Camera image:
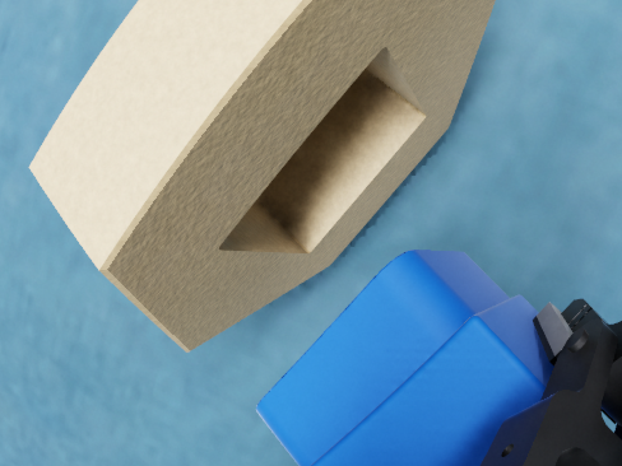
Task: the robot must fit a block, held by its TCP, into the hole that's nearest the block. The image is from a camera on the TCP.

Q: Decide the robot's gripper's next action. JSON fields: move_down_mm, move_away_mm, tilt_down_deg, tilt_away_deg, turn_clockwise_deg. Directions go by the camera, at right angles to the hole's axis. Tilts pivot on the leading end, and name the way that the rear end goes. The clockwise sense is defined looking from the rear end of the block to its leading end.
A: {"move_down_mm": -26.7, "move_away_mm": 3.3, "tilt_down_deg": -3, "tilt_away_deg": 7, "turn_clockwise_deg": 7}
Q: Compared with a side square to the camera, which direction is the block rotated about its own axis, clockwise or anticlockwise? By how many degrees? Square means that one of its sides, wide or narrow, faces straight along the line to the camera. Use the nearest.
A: 23.3° anticlockwise
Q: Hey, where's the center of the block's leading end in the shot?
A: (369, 327)
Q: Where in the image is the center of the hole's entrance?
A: (339, 170)
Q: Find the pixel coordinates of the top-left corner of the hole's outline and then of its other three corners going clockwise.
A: (385, 45), (426, 116), (309, 253), (216, 250)
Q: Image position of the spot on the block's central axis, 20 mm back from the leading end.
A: (417, 381)
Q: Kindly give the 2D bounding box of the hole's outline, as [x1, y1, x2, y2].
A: [216, 45, 426, 253]
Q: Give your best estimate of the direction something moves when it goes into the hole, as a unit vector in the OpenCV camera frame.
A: [-0.70, -0.66, 0.28]
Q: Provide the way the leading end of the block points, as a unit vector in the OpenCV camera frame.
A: [-0.62, -0.68, 0.39]
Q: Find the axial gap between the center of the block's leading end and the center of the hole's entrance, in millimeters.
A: 39
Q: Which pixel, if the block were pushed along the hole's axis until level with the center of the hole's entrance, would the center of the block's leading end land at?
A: (274, 234)
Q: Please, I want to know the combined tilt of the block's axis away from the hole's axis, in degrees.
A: 7.7
